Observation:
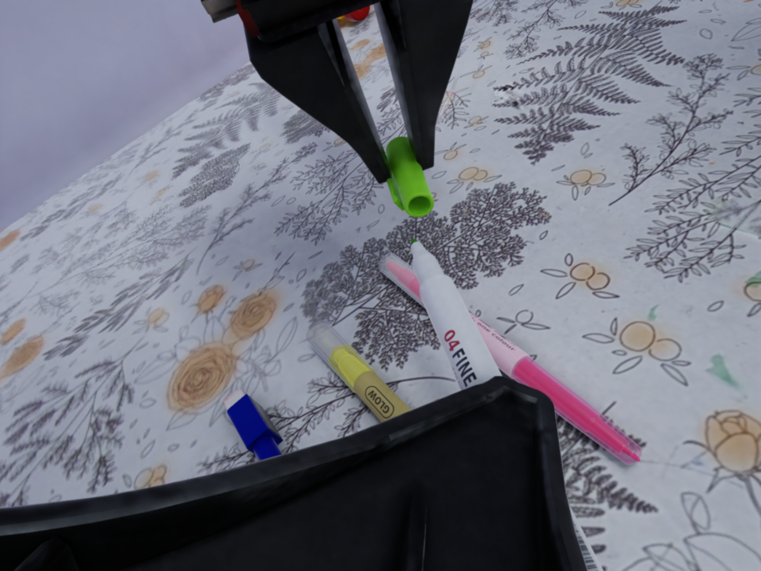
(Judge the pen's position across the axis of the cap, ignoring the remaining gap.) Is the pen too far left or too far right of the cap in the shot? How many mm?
Left, 6 mm

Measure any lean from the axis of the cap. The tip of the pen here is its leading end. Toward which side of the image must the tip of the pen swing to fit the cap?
Right

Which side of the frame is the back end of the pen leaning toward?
Right

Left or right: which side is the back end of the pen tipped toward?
Right

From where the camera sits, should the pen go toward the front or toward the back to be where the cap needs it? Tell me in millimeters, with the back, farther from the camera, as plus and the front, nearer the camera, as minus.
+8 mm

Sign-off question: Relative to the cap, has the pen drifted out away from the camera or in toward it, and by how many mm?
In toward the camera, 8 mm

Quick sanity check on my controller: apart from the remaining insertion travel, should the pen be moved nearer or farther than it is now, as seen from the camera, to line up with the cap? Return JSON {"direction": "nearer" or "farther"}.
{"direction": "farther"}
